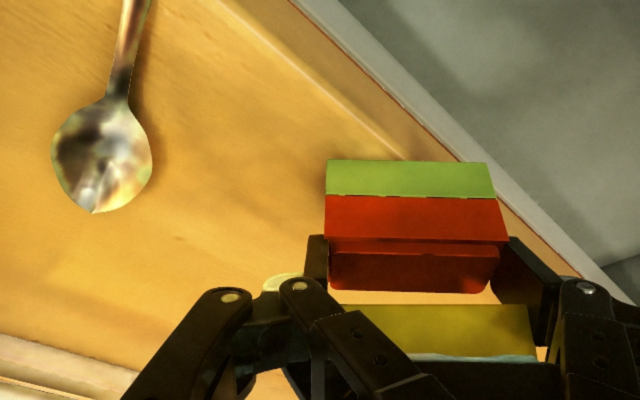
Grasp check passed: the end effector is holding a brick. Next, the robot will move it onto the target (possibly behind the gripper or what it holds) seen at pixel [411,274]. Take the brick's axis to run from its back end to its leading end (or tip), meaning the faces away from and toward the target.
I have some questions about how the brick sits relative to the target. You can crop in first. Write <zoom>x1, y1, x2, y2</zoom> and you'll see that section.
<zoom>260, 60, 600, 400</zoom>
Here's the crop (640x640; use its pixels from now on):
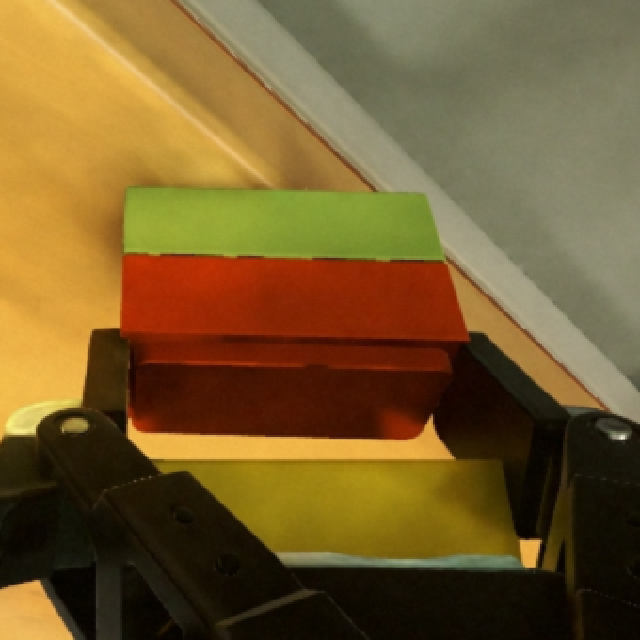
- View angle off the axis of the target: 59°
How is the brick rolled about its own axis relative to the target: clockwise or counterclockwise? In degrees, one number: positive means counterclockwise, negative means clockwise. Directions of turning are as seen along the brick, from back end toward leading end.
0
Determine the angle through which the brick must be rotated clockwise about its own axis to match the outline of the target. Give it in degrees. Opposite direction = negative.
0
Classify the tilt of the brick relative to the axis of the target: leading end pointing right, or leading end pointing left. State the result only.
Right
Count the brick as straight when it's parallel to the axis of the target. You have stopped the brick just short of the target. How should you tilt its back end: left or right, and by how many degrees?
Right, 2°
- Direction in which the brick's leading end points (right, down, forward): [0.00, -0.92, 0.39]
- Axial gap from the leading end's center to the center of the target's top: 15 mm
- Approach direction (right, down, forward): [0.03, -0.76, 0.65]
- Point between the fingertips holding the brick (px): (274, 363)
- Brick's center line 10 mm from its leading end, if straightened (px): (298, 527)
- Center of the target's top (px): (284, 404)
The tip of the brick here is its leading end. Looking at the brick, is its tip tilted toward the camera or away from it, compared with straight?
toward
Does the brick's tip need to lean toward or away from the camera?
It needs to lean away from the camera.
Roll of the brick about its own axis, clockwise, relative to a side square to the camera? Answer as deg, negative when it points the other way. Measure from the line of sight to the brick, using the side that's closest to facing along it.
12
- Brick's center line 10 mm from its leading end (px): (296, 531)
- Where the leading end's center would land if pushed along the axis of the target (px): (284, 403)
